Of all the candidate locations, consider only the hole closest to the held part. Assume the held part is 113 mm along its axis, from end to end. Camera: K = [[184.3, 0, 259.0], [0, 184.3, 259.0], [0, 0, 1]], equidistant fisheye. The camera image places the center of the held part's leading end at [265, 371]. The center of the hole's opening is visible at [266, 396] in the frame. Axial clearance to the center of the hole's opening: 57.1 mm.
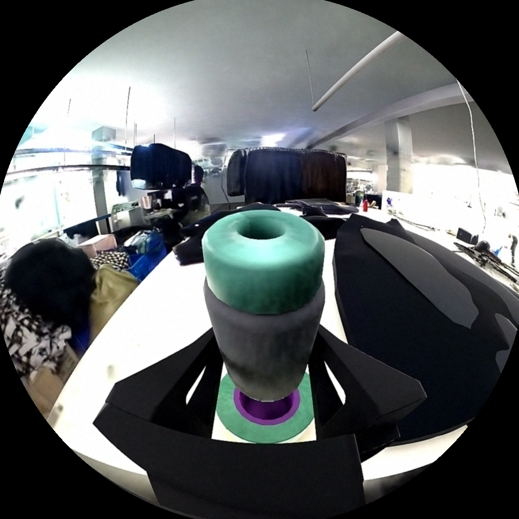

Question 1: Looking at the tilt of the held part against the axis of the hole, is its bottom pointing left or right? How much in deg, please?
left, 0.4°

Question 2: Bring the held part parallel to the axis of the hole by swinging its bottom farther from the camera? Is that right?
no

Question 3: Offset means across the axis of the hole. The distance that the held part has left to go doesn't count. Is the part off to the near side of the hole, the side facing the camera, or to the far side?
near

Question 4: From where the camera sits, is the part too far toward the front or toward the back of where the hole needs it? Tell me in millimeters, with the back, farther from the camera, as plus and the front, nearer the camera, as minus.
-5 mm
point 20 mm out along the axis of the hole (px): [266, 387]
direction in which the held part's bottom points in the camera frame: [0.03, 0.83, 0.55]
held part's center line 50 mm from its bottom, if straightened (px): [264, 324]
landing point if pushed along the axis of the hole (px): [266, 400]
